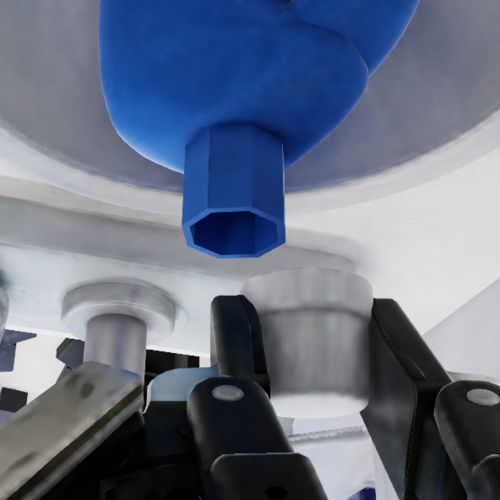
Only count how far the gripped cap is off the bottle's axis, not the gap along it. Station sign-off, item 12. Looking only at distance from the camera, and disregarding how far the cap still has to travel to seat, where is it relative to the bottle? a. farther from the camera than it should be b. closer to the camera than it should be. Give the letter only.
a
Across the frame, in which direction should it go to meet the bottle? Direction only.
left
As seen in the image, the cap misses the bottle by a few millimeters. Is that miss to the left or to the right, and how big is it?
To the right, 13.2 mm
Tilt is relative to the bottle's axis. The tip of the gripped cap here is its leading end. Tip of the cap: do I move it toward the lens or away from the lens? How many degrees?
Away from the lens, 7°
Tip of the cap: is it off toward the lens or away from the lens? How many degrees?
Toward the lens, 7°
